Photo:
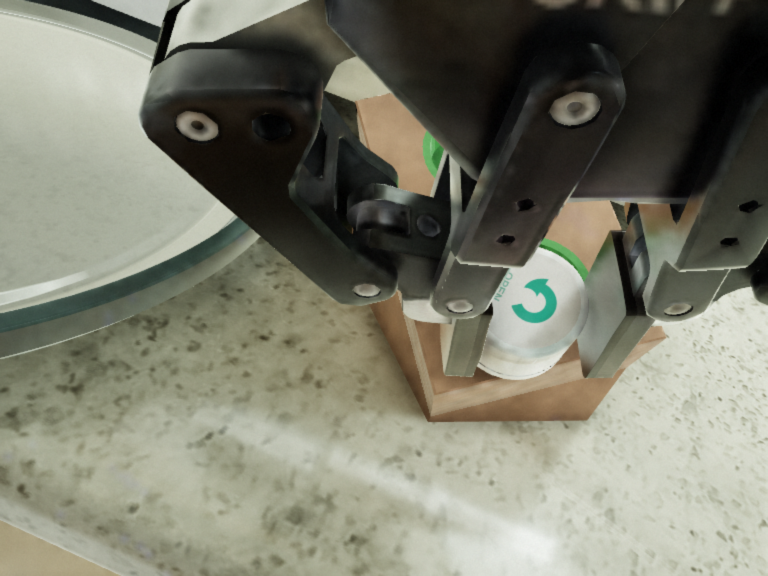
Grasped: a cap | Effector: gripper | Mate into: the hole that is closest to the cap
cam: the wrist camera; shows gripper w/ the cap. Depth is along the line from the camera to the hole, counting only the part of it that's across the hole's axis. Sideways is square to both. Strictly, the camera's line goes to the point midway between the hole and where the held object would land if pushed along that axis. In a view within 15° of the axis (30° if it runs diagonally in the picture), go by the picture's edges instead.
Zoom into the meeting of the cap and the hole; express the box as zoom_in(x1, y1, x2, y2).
zoom_in(400, 150, 730, 480)
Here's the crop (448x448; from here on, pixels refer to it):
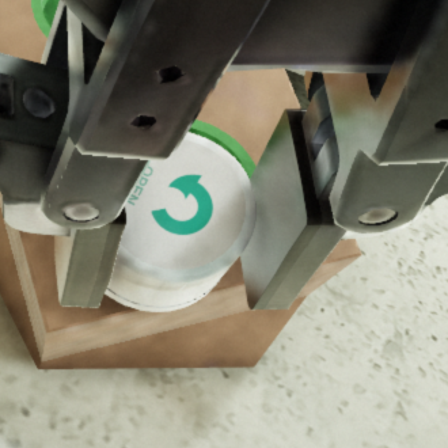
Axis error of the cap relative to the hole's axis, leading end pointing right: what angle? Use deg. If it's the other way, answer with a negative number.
-0.8
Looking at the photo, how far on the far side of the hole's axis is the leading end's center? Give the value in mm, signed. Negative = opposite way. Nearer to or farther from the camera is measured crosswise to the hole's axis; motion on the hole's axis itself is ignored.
-14.5
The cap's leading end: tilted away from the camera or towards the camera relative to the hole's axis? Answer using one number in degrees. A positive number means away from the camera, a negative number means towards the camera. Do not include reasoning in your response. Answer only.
-0.7
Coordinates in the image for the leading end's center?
[151, 239]
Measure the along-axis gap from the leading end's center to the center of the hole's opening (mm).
6.2 mm
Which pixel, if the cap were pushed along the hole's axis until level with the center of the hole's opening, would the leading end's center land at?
[147, 248]
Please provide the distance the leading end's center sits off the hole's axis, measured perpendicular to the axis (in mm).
14.5 mm
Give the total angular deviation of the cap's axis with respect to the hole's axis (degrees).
1.1 degrees
